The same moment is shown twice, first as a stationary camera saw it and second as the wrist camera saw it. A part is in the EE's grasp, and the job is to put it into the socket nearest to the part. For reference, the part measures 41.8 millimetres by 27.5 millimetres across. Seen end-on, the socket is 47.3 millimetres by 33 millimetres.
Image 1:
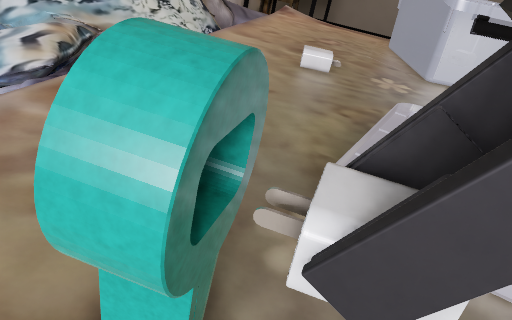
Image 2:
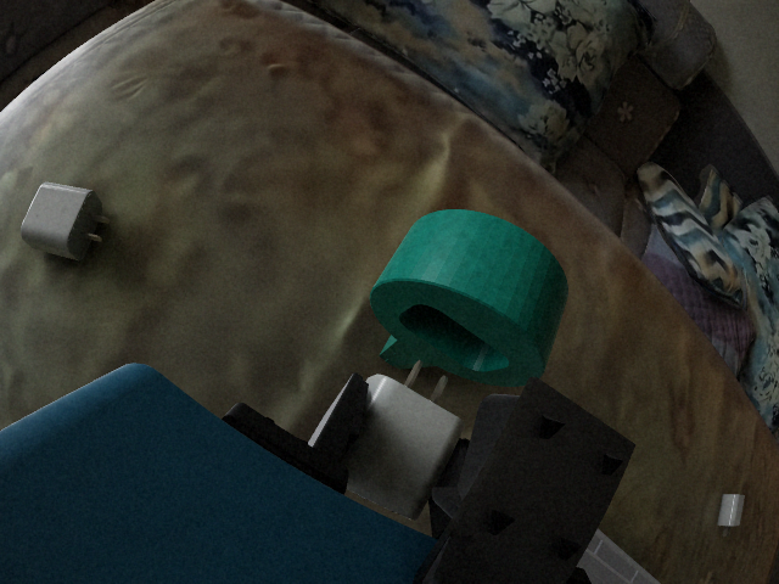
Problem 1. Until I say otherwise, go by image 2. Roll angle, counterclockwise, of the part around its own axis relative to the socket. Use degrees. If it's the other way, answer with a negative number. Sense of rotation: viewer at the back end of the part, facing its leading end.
2.4

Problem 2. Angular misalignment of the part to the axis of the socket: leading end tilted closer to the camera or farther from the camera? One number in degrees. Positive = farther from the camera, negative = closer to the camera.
0.2

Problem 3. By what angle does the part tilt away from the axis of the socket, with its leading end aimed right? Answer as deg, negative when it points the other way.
-0.1

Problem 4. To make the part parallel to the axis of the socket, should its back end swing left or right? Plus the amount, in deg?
0.1 degrees left

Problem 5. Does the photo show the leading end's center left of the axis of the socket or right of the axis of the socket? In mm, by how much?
2 mm left

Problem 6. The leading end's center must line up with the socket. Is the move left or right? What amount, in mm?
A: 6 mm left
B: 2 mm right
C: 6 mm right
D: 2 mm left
B

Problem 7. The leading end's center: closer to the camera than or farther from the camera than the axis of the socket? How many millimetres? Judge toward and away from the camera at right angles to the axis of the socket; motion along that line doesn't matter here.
5 mm farther
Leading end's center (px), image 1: (260, 202)
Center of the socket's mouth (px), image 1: (226, 174)
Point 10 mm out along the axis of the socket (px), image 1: (255, 184)
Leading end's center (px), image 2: (433, 368)
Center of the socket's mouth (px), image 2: (452, 341)
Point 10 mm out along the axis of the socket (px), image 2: (442, 361)
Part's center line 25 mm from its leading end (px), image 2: (405, 421)
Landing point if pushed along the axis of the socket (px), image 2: (445, 343)
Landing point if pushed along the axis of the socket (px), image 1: (223, 189)
